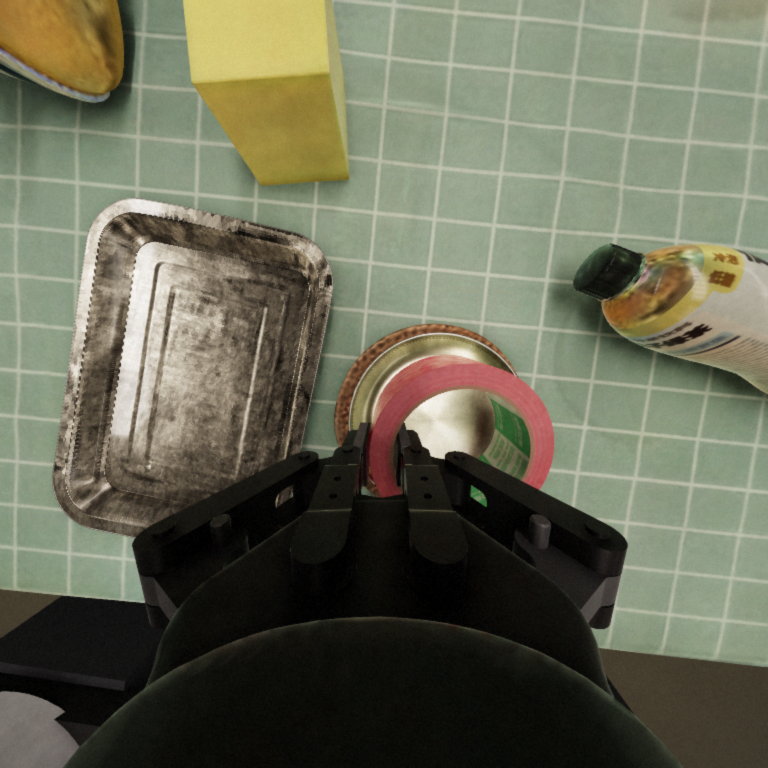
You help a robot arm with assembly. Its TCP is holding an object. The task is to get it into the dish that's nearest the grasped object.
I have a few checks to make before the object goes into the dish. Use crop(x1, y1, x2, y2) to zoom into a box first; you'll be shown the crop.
crop(320, 270, 660, 610)
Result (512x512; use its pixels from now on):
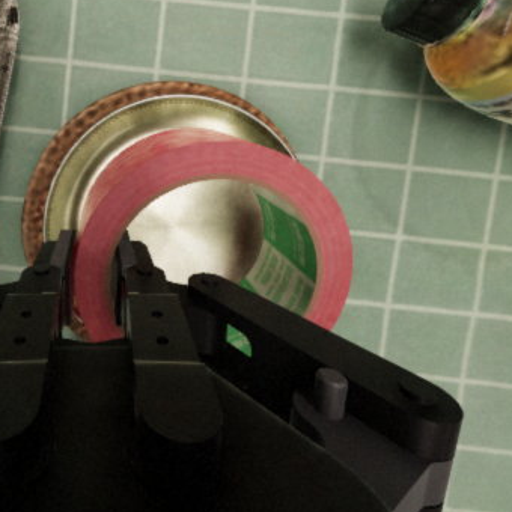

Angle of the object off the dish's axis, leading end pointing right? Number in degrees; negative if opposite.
0

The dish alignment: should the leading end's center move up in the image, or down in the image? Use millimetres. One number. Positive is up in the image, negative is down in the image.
-1.3

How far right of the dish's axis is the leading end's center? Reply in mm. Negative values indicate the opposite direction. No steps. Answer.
0.3

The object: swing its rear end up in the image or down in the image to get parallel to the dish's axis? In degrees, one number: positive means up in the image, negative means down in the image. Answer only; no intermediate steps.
10
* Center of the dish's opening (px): (179, 232)
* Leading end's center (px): (184, 234)
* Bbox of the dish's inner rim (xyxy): [48, 99, 311, 359]
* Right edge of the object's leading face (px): (291, 234)
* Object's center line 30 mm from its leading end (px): (202, 263)
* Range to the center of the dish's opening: 19.1 cm
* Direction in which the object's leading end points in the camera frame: [0.00, -0.22, 0.97]
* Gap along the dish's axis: 10.4 mm
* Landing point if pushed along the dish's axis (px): (179, 229)
